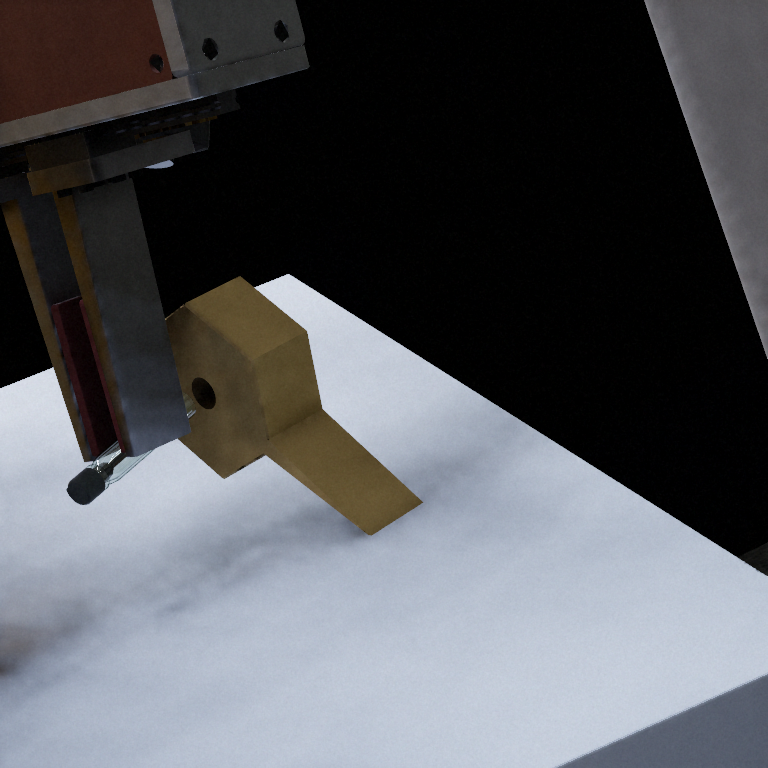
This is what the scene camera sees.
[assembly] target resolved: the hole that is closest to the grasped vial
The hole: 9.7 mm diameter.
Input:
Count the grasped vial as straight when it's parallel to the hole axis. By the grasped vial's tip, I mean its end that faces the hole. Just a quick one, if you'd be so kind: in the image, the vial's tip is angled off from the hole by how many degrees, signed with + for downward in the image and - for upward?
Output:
-9.6°
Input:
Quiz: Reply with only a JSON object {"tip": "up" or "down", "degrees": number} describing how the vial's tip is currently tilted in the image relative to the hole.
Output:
{"tip": "up", "degrees": 9.6}
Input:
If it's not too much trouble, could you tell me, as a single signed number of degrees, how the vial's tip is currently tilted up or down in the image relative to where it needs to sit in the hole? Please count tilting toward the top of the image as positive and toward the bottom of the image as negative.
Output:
+9.6°
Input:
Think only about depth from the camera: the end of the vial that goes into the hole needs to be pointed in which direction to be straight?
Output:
Toward the camera
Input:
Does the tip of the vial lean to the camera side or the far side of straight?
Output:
It leans to the far side, by 5.6°.
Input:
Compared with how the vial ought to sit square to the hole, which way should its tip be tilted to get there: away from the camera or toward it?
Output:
Toward it
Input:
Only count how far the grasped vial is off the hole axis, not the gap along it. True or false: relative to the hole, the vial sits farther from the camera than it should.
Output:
False
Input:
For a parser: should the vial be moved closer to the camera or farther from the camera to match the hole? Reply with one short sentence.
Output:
It should be moved farther from the camera.
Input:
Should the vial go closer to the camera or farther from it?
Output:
Farther
